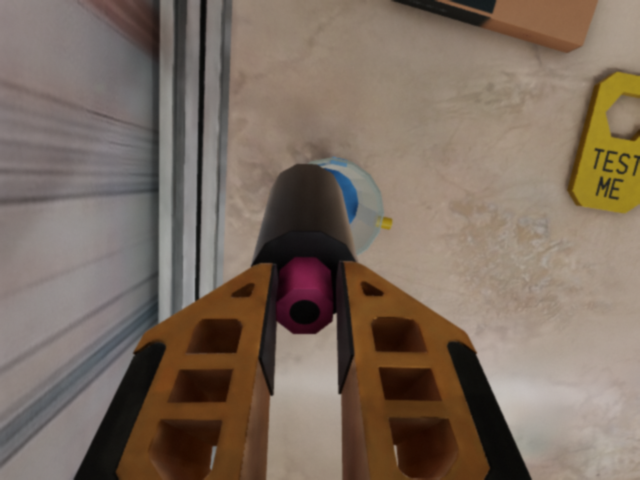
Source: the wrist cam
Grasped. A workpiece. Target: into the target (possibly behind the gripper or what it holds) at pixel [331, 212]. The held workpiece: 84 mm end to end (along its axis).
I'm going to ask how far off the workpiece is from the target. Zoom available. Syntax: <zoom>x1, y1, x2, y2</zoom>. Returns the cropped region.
<zoom>170, 60, 460, 350</zoom>
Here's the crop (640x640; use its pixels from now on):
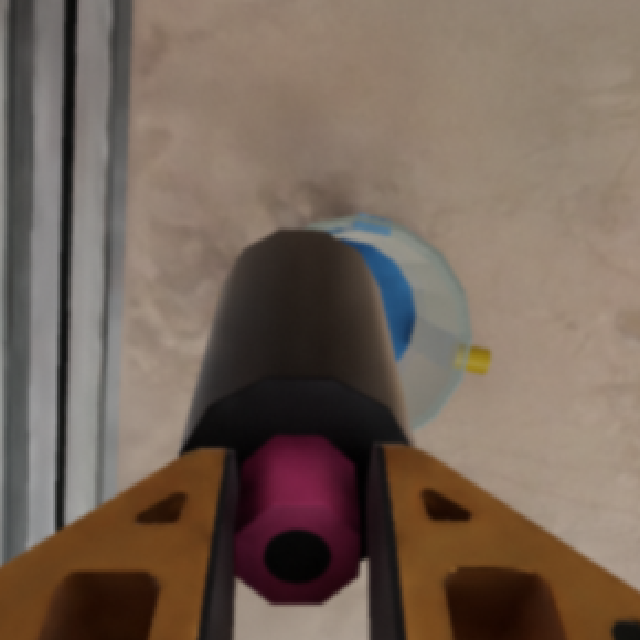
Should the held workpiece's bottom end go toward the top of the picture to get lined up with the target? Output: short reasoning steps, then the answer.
Leading end at x=300, y=305, target at x=356, y=336
Gap along the axis ≈ 9.6 mm
Pushed straight in, it lands at x=300, y=302
Its miss has a component of 34.2 px toward the top of the picture
Scale that way ≈ 4.58 px/mm
Offset = 34.2 / 4.58 = 7.5 mm
Answer: no
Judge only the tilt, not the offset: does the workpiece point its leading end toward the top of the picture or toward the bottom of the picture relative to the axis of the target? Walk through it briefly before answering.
Leading end at x=300, y=305
50 mm back along its center line: x=299, y=420
If it were straight, that would be at x=301, y=322
The difference has a component of 100.3 px toward the bottom of the picture
At about 6.55 px/mm, that's 100.3 / 6.55 = 15.3 mm
Its tail end leans asin(15.3 / 50) = 18° that way, so its leading end points toward the top of the picture
Answer: up
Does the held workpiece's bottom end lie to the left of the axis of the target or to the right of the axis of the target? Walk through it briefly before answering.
Leading end at x=300, y=305, target at x=356, y=336
Gap along the axis ≈ 9.6 mm
Pushed straight in, it lands at x=300, y=302
Its miss has a component of 55.6 px to the left
Scale that way ≈ 4.57 px/mm
Offset = 55.6 / 4.57 = 12.2 mm
Answer: left
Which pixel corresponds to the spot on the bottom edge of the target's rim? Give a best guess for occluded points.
x=355, y=439
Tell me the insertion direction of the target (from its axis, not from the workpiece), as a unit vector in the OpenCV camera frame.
[-0.04, -0.16, 0.99]
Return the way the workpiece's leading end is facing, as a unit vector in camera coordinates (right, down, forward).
[-0.03, -0.45, 0.89]
